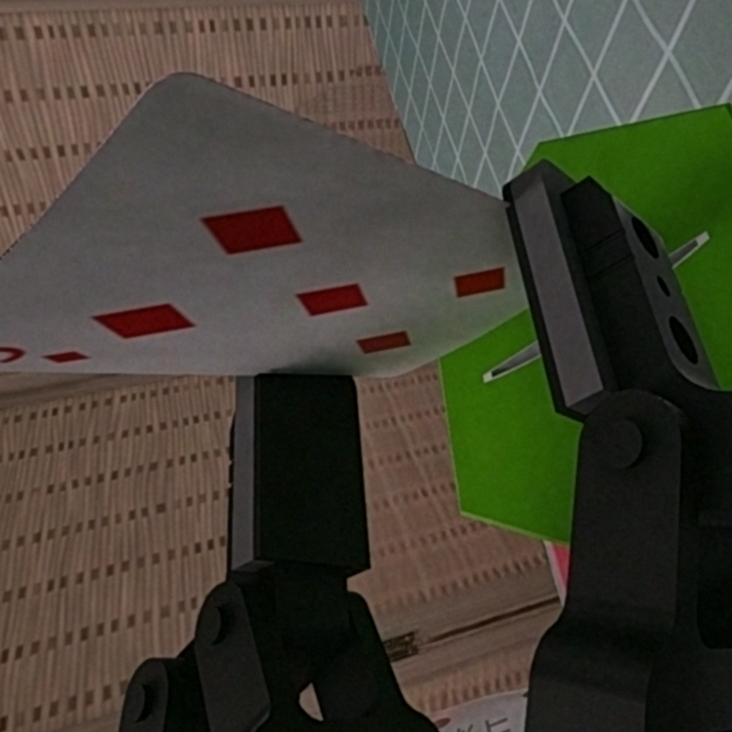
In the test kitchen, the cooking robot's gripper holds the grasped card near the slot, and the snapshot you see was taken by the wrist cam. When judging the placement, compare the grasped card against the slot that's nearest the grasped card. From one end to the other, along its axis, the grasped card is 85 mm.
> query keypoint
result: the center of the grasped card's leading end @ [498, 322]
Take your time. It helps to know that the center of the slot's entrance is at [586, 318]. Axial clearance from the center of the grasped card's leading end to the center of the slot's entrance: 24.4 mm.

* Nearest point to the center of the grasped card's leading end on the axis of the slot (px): [507, 284]
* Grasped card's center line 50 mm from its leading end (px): [291, 289]
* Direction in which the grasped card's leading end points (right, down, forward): [0.56, 0.14, 0.82]
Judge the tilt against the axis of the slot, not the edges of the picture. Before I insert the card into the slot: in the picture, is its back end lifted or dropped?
Dropped
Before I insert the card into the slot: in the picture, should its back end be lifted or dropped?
Lifted
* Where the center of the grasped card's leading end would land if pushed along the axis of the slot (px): [578, 352]
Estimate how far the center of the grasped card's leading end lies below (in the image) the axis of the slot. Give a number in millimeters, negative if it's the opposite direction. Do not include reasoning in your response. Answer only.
+7
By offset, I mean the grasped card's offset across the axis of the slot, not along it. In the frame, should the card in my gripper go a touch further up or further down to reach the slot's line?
up
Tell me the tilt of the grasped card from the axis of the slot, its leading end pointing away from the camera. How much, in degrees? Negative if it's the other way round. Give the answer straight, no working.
+14
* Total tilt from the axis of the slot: 16°
